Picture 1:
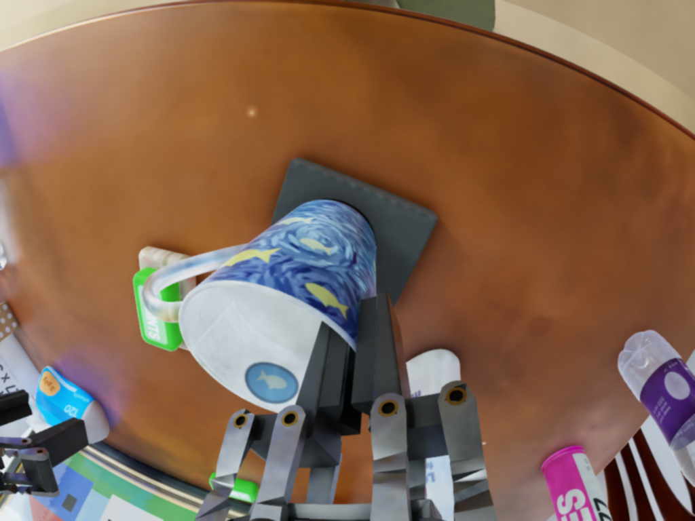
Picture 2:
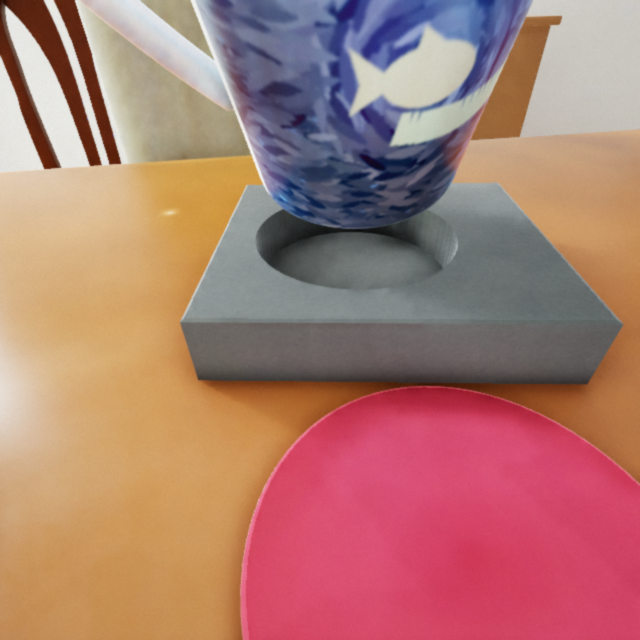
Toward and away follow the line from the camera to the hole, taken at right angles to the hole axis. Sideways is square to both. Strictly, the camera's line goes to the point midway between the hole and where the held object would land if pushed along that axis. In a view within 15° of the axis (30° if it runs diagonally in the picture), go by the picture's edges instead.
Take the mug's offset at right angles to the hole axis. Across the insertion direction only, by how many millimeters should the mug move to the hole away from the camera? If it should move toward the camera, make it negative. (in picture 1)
+10.3 mm

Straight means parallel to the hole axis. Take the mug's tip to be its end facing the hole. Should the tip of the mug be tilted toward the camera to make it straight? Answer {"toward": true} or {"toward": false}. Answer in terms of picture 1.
{"toward": false}

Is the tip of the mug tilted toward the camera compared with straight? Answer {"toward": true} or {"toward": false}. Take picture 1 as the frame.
{"toward": true}
